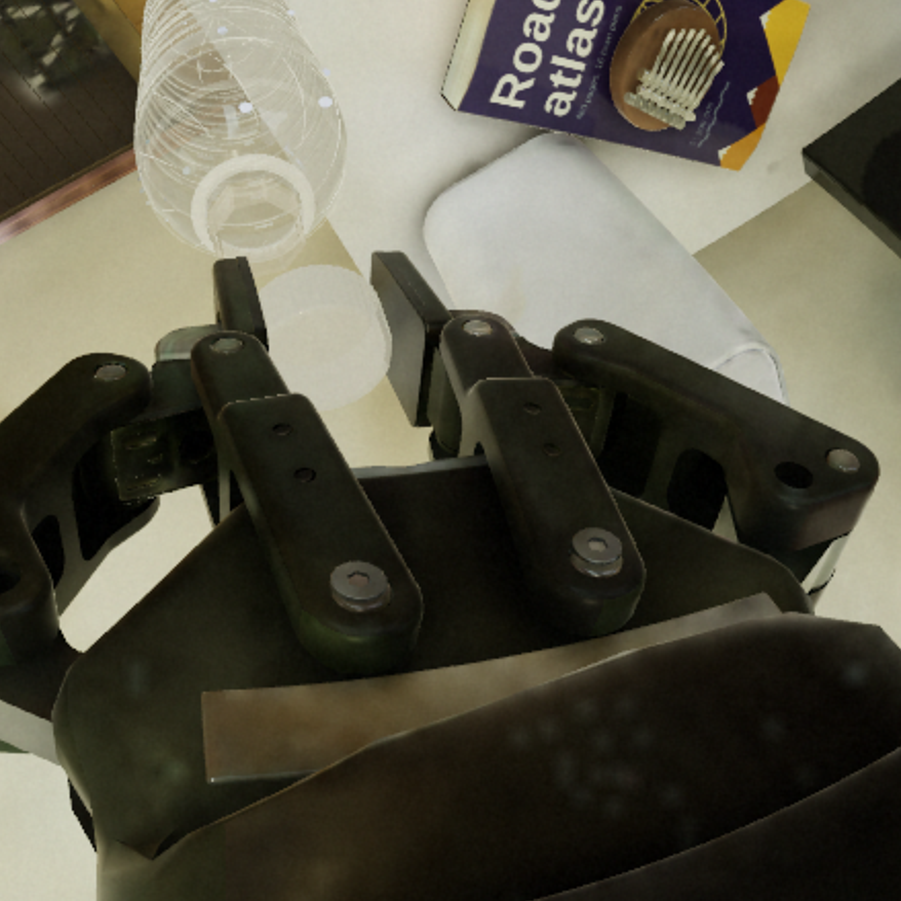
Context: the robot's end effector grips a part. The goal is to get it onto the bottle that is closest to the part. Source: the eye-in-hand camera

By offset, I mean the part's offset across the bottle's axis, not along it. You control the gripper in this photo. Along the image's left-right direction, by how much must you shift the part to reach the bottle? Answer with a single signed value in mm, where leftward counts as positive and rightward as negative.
+8.2 mm
